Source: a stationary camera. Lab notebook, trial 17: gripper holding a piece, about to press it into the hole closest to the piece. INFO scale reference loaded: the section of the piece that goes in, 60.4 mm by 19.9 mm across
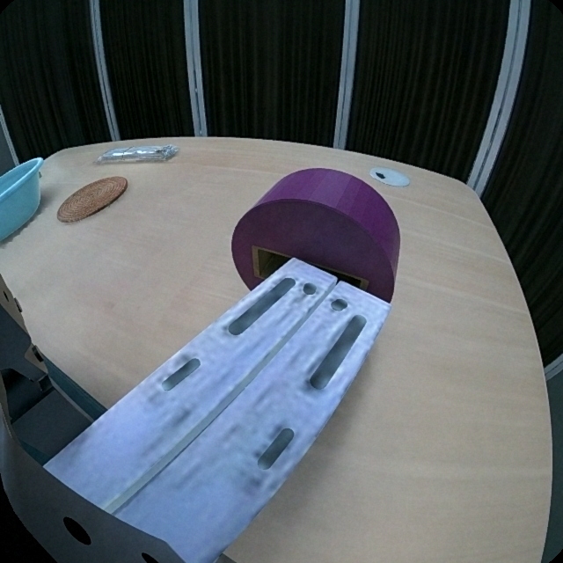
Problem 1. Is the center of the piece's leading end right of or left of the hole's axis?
Right
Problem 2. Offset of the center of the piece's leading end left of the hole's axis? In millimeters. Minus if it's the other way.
-20.2
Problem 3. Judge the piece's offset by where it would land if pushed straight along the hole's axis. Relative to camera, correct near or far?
Far
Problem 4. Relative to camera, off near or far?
Near
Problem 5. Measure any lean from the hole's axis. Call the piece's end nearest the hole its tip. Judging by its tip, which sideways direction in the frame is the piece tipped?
Right
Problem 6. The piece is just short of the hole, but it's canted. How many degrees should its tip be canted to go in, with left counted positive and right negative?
+13°
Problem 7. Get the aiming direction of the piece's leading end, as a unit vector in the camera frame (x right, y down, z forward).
[0.57, -0.50, 0.65]
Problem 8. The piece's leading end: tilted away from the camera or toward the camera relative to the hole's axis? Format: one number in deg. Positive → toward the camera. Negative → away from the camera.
-6
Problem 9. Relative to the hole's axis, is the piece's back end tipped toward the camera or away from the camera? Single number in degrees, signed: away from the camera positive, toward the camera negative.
-6
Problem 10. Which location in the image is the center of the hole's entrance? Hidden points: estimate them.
(306, 278)
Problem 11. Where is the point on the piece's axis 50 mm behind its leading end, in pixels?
(286, 353)
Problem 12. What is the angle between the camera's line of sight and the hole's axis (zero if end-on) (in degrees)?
48°
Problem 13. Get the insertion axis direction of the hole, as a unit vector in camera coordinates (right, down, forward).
[0.40, -0.67, 0.62]
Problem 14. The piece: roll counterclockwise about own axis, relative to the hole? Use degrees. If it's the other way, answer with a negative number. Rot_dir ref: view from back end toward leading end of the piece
-1
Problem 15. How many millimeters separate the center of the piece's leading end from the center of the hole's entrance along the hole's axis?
11.0 mm
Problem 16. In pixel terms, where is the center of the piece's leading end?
(337, 292)
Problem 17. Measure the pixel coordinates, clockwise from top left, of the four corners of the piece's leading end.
(294, 256), (393, 304), (380, 329), (290, 282)
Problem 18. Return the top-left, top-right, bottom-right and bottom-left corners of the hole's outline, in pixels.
(257, 248), (362, 280), (353, 307), (259, 276)
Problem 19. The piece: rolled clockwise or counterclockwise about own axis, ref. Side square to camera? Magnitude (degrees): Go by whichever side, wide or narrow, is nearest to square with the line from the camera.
Counterclockwise, 16°
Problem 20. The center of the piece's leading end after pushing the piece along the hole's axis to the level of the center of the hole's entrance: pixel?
(342, 278)
